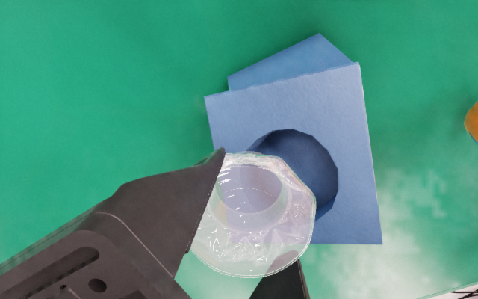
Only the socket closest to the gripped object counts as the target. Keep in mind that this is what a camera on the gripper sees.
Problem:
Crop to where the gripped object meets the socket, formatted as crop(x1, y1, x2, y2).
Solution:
crop(150, 59, 390, 299)
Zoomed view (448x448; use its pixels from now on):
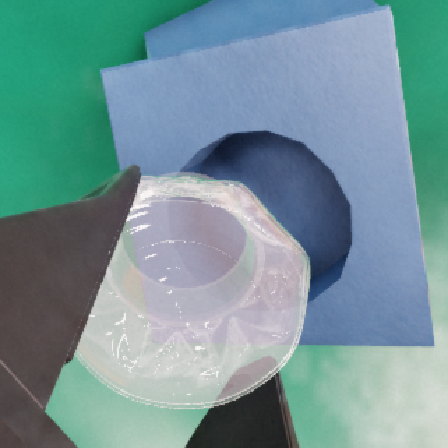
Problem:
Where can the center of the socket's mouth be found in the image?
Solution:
(254, 224)
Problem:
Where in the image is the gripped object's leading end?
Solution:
(183, 233)
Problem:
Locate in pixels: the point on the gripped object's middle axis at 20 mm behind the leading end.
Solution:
(181, 266)
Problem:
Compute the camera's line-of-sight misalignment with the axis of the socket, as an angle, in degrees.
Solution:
21
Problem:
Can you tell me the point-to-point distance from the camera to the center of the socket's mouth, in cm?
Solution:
17.6 cm
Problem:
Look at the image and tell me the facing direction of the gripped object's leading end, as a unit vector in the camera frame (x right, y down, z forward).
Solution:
[0.05, -0.35, 0.94]
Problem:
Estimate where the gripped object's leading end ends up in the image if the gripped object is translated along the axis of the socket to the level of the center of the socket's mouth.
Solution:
(192, 226)
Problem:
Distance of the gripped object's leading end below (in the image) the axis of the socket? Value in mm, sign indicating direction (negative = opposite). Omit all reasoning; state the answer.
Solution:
3.1
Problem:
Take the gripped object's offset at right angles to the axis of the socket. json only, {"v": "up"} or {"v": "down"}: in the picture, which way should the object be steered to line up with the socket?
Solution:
{"v": "up"}
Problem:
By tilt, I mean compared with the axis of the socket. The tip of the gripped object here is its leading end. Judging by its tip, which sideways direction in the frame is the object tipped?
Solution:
Left
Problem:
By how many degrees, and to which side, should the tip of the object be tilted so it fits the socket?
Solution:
20° to the right
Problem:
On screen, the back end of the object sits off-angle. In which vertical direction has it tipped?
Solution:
Down
